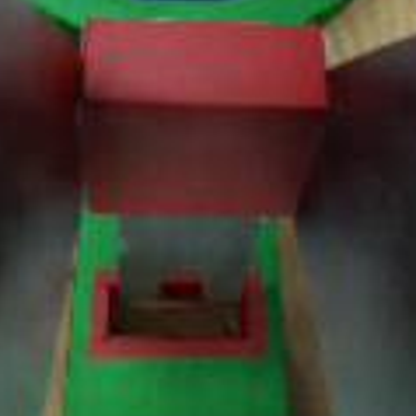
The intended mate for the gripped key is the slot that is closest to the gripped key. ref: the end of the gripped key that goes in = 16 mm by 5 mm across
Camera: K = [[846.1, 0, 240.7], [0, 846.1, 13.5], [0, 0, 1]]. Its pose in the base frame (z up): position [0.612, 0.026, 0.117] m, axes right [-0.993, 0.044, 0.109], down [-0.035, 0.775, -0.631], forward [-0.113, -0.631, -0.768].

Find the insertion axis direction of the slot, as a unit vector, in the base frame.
[0.00, 0.00, -1.00]
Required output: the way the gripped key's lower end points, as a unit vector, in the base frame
[-0.01, 0.01, -1.00]
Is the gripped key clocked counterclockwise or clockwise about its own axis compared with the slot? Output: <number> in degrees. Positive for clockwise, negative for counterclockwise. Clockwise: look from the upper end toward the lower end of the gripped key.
0.6
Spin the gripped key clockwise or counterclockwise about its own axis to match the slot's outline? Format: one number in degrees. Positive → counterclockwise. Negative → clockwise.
0.6
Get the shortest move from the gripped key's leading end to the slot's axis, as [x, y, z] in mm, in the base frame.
[0.2, 2.3, 0.0]
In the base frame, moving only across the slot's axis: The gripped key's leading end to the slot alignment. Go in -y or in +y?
+y
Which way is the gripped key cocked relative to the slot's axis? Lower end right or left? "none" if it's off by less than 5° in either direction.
none
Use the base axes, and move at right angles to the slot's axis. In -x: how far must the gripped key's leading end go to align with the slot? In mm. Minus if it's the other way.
-0.2
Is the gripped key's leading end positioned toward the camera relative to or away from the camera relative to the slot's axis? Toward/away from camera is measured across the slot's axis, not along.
away
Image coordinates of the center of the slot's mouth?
[178, 311]
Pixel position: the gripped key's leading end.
[180, 291]
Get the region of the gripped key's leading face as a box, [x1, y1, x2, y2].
[125, 279, 233, 304]
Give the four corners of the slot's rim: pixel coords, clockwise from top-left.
[112, 287], [242, 287], [244, 335], [110, 336]
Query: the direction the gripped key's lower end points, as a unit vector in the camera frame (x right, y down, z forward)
[-0.10, 0.64, 0.76]
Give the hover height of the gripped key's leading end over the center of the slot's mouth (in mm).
0.8 mm
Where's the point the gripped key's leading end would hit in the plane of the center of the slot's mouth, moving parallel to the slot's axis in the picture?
[179, 293]
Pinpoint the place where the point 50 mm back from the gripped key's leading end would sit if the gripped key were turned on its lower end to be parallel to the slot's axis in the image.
[210, 76]
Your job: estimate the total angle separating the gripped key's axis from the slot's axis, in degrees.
0.7°
